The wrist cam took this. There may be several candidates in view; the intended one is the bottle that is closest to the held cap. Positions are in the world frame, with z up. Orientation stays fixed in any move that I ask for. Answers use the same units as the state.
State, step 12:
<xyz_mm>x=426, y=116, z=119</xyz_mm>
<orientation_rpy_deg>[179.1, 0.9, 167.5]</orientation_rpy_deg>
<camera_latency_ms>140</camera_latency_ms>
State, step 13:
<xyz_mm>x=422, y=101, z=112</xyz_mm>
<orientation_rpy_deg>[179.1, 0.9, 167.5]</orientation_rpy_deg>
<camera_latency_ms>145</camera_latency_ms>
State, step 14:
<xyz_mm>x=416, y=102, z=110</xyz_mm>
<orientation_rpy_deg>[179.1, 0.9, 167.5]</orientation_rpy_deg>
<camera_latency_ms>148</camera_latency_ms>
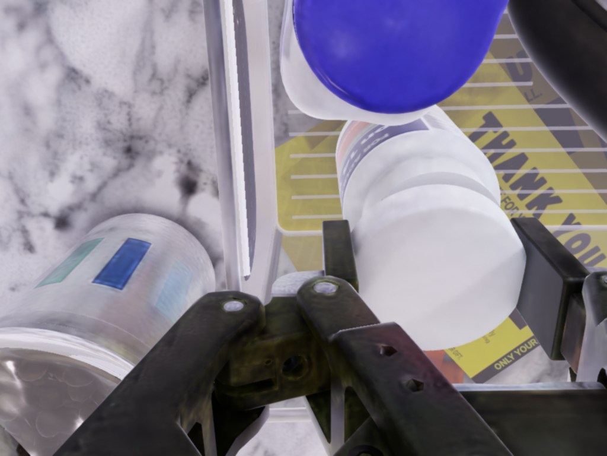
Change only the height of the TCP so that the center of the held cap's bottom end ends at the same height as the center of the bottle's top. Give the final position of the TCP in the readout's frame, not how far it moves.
x=416, y=102, z=94
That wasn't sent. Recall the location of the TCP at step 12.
x=426, y=116, z=119
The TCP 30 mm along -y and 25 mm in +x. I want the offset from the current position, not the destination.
x=25, y=-30, z=0
